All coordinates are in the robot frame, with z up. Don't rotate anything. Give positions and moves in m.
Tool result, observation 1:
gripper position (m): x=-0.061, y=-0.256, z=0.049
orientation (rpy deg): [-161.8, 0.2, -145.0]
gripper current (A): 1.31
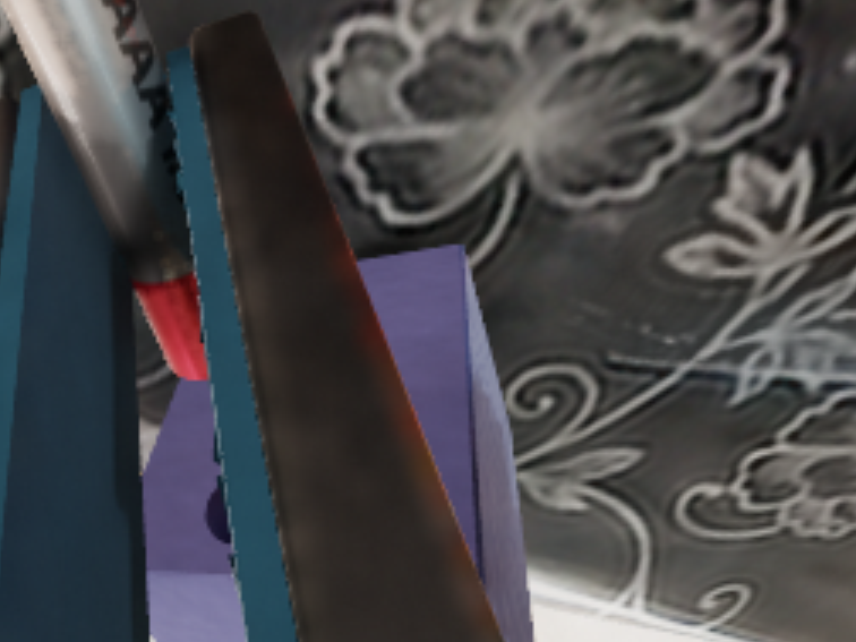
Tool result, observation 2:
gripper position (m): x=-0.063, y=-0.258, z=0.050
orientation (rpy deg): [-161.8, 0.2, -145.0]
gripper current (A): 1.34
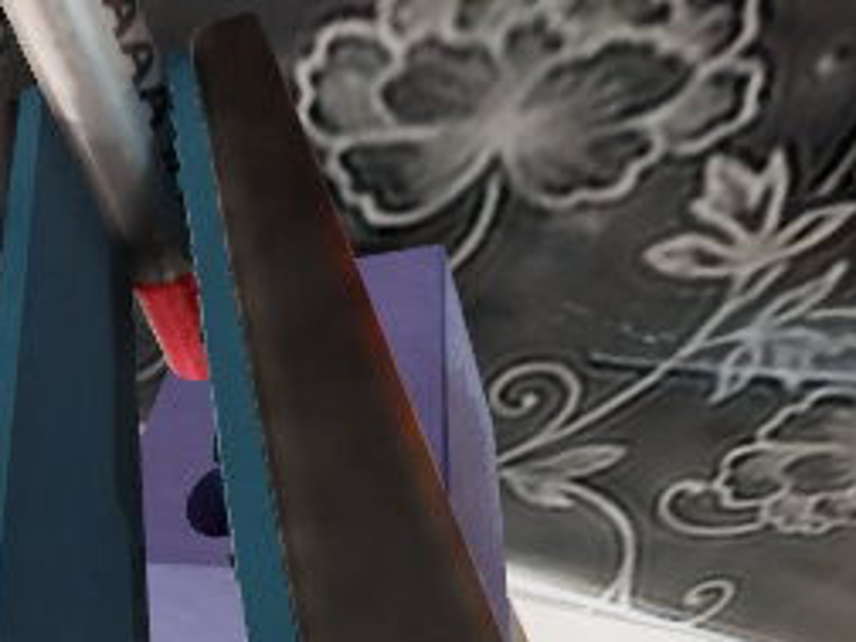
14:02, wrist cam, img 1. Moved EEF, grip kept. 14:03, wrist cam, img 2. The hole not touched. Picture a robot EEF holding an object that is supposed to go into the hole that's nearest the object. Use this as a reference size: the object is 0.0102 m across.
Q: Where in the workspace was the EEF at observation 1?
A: x=-0.061, y=-0.256, z=0.049

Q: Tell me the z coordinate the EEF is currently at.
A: 0.050 m

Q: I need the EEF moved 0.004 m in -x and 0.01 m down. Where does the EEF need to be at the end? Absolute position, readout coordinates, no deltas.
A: x=-0.067, y=-0.258, z=0.040
